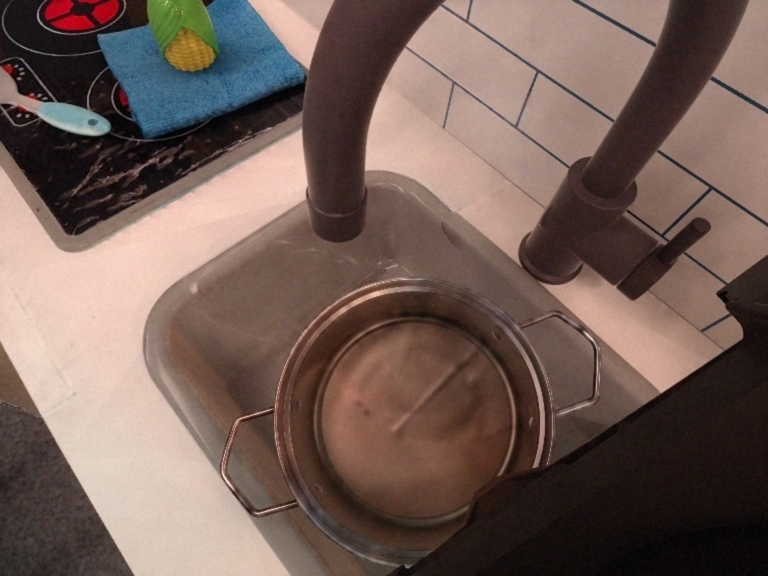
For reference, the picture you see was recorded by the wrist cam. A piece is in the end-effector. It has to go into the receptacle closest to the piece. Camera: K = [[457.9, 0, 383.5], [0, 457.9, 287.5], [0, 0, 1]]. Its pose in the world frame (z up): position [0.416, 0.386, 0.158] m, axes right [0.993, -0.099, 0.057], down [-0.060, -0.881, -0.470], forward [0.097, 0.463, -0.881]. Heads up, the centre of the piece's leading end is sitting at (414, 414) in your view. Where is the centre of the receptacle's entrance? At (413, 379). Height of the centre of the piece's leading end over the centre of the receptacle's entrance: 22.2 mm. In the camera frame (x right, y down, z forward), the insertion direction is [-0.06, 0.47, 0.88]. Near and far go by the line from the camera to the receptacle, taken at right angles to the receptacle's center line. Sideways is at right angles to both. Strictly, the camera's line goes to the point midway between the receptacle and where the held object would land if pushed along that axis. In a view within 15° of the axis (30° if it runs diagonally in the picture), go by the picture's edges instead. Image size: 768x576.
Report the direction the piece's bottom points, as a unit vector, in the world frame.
[0.18, 0.14, -0.97]

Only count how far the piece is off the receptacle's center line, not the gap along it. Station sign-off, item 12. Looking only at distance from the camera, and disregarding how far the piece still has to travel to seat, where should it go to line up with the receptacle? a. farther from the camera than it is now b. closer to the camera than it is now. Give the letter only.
a

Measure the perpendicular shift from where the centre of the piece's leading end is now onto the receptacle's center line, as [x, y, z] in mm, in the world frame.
[5.1, 21.2, 0.0]

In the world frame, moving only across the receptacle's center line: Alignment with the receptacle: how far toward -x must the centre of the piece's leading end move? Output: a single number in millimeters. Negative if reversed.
-5.1

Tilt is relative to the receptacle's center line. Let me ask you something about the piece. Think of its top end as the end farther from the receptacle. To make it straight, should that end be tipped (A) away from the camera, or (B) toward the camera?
A

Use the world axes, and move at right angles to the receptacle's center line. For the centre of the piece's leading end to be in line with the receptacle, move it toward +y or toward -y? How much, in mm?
+y, 21.2 mm

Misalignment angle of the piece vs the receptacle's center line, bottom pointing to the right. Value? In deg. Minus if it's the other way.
5

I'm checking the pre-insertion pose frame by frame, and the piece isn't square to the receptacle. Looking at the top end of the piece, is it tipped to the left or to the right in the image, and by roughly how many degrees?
To the left, about 5°
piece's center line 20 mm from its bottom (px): (411, 411)
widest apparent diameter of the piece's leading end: 212 px
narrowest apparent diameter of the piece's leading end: 203 px
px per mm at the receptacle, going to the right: 2.1
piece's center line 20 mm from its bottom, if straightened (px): (420, 402)
